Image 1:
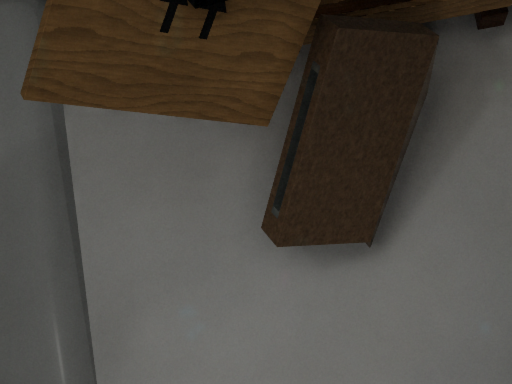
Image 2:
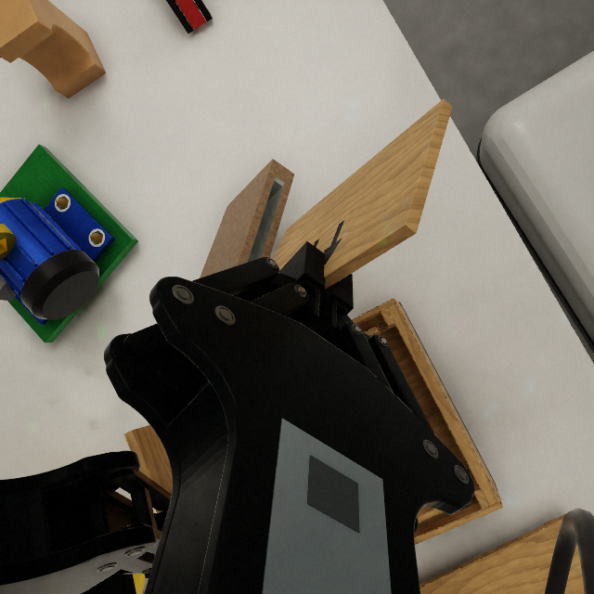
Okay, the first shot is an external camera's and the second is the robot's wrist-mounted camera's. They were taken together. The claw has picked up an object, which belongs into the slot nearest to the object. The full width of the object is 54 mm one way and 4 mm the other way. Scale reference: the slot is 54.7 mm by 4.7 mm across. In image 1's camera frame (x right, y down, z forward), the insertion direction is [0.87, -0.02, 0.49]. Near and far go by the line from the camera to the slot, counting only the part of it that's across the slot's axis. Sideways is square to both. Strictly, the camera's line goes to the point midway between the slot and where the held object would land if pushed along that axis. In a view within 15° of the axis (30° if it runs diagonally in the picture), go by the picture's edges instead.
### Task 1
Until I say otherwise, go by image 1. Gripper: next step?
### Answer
Swing the object's tail end 4.5° down in the image and 3.7° away from the camera, pivoting on its leading end. Twist it 4.9° counterclockwise, as seen from its tail end. Move the object 29 mm down in the image and 7 mm away from the camera. Then push it straight in.
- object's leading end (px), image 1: [293, 57]
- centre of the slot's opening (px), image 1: [294, 142]
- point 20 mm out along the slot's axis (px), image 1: [245, 141]
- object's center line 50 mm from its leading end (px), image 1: [164, 36]
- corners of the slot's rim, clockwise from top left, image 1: [311, 68], [318, 73], [279, 212], [273, 205]
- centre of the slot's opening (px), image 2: [265, 225]
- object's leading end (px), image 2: [268, 279]
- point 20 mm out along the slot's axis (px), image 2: [292, 201]
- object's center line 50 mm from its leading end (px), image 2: [344, 223]
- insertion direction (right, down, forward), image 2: [-0.58, 0.41, 0.71]
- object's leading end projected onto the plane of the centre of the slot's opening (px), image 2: [260, 286]
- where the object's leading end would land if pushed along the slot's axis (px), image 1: [308, 57]
